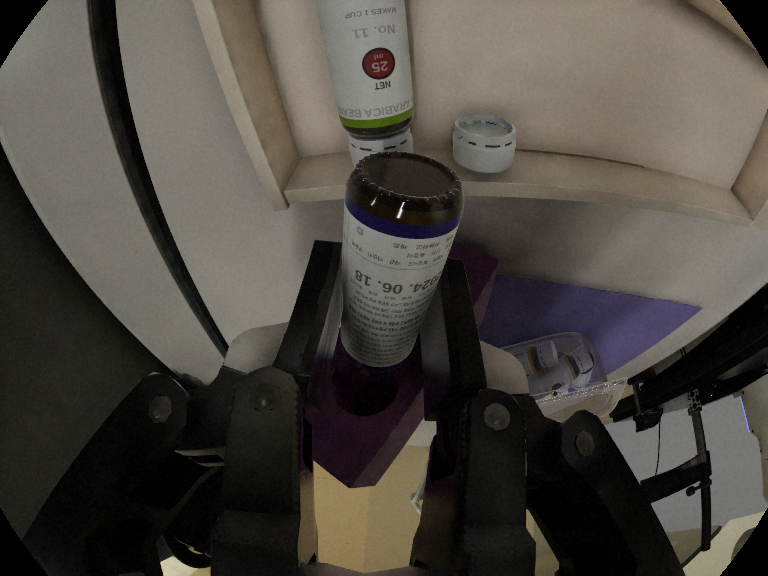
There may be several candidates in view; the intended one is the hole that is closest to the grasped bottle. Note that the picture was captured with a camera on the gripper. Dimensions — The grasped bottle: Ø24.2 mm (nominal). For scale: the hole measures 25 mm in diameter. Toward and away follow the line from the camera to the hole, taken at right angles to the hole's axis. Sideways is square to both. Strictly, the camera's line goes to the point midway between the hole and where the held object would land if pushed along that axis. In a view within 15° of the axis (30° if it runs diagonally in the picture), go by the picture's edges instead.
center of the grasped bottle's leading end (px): (374, 354)
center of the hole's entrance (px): (364, 382)
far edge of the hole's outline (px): (351, 354)
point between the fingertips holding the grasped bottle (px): (387, 275)
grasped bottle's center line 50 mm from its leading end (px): (394, 248)
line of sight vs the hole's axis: 21°
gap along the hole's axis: 4.5 mm
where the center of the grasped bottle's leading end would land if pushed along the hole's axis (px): (375, 358)
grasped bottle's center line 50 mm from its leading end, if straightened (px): (341, 263)
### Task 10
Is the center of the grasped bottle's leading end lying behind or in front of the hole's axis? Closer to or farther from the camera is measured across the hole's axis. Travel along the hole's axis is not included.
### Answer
behind
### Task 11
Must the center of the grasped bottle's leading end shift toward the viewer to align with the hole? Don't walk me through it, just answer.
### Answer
yes
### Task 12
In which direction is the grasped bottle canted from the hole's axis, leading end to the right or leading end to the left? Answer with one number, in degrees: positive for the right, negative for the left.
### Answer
-15
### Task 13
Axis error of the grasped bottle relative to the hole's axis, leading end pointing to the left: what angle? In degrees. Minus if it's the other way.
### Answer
15
